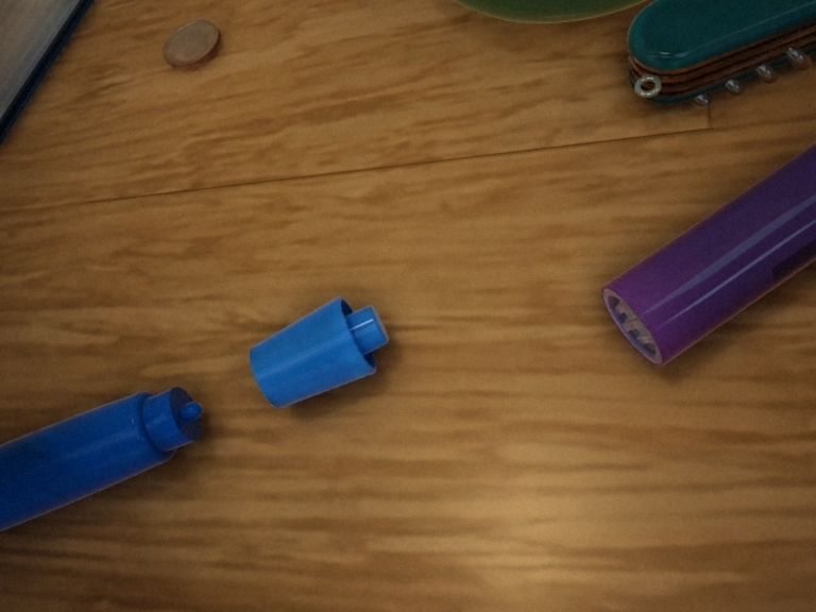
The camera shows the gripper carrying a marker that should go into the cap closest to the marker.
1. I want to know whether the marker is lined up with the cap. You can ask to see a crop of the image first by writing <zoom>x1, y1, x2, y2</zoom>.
<zoom>20, 240, 330, 550</zoom>
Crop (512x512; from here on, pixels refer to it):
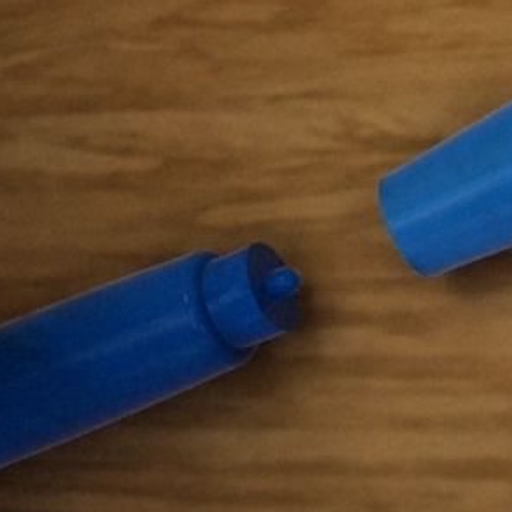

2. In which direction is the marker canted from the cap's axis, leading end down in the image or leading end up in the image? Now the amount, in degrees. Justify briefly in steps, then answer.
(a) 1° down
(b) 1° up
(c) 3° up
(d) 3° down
Leading end at (298, 276)
30 mm back along its center line: (97, 357)
If it were straight, that would be at (99, 371)
The difference has a component of 13.3 px up in the image
At about 7.54 px/mm, that's 13.3 / 7.54 = 1.8 mm
Its rear end leans asin(1.8 / 30) = 3° that way, so its leading end points down in the image
Answer: d

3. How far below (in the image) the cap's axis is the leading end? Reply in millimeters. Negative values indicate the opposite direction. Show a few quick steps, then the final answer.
Leading end at (298, 276), cap at (405, 227)
Gap along the axis ≈ 15.5 mm
Pushed straight in, it lands at (404, 225)
Its miss has a component of 2.3 px up in the image
Scale that way ≈ 7.73 px/mm
Offset = 2.3 / 7.73 = 0.3 mm
Answer: -0.3

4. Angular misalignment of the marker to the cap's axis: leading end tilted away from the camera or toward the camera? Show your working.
Leading end at (298, 276)
30 mm back along its center line: (97, 357)
If it were straight, that would be at (99, 371)
The difference has a component of 4.3 px away from the camera
At about 4.32 px/mm, that's 4.3 / 4.32 = 1.0 mm
Its rear end leans asin(1.0 / 30) = 2° that way, so its leading end points toward the camera
Answer: Toward
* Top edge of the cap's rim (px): (383, 182)
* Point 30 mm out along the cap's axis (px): (202, 324)
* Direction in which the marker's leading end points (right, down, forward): [0.92, -0.37, -0.11]
